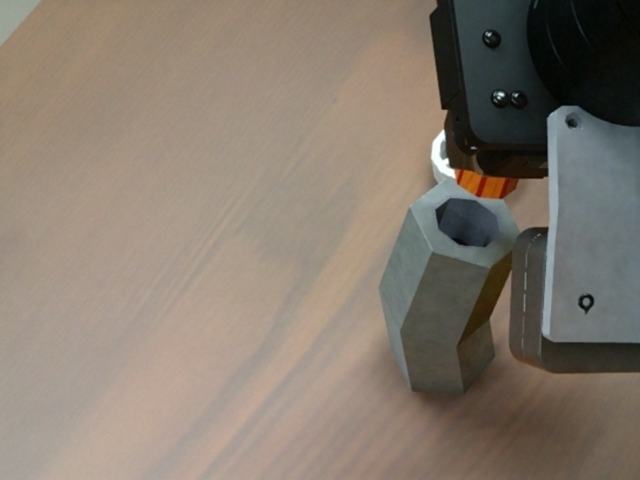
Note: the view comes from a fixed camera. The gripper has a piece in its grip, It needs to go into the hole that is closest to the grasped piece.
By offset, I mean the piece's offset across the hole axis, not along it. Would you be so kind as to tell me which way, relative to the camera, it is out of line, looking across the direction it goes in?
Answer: Away from the camera

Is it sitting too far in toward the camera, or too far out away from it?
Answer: Too far out away from it

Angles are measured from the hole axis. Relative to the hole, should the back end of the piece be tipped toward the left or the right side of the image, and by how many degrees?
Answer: Toward the right side, 3 degrees

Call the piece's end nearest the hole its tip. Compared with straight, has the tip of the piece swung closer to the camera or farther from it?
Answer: closer

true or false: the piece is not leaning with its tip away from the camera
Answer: true

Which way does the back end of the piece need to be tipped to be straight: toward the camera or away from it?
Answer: The back end needs to be tipped toward the camera.
